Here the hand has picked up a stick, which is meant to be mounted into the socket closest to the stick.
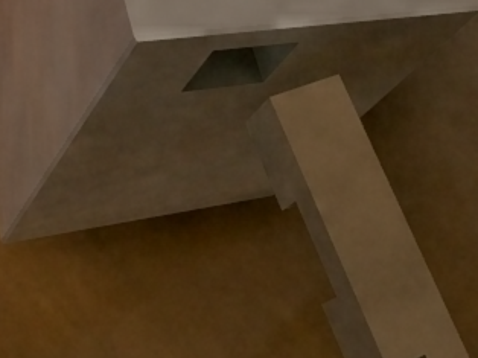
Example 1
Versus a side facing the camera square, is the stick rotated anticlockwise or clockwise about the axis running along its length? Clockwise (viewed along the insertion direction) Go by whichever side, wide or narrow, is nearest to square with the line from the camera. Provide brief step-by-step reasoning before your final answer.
Across its leading end, its midline runs from (256, 110) to (324, 87)
Square to the camera, that would run from (254, 115) to (327, 82)
So it's rolled about 27° clockwise
=> Clockwise
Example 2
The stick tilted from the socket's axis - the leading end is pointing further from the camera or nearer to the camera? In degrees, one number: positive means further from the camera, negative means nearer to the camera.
-7
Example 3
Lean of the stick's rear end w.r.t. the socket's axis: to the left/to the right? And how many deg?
Right, 6 deg
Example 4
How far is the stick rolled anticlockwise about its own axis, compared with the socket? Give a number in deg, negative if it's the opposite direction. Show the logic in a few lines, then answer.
Across its leading end, its midline runs from (256, 110) to (324, 87)
Matched to the socket, that would run from (258, 108) to (322, 88)
So it's rolled about 6° anticlockwise
=> 6
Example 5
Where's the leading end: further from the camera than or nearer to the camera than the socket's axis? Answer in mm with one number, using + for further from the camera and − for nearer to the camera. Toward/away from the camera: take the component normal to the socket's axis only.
1.1
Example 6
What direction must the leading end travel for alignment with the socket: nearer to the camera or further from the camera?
Nearer
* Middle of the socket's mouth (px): (239, 67)
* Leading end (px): (291, 98)
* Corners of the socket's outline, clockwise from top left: (213, 50), (299, 41), (263, 82), (180, 92)
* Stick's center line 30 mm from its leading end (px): (403, 354)
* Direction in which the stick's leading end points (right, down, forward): [-0.40, -0.86, 0.31]
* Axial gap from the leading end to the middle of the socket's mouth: 5.2 mm
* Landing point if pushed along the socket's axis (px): (278, 58)
